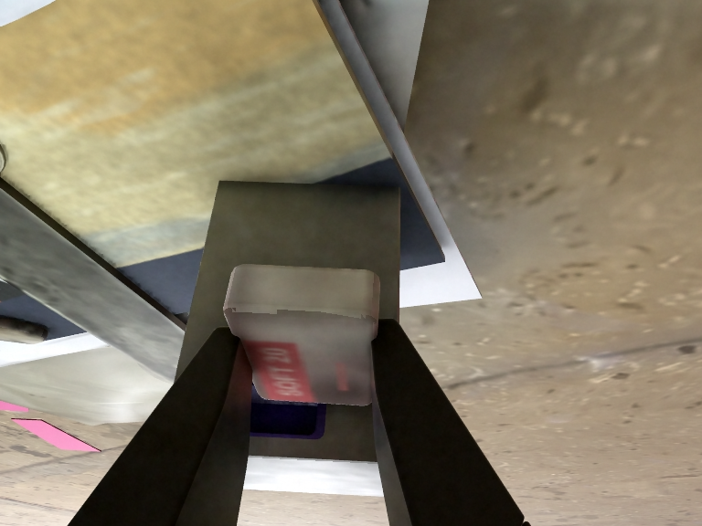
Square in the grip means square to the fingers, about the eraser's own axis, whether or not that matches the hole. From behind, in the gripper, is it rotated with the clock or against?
with
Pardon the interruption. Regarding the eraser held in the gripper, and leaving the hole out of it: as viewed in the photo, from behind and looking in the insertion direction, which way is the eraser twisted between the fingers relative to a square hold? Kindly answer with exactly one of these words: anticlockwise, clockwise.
clockwise
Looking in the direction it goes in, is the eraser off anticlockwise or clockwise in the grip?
clockwise
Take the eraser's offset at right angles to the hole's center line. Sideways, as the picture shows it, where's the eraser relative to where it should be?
Too far right
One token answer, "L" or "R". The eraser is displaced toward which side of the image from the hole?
R
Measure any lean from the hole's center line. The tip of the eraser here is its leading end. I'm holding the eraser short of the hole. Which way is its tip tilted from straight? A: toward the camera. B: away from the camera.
A
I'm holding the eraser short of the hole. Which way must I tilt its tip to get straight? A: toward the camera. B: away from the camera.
B
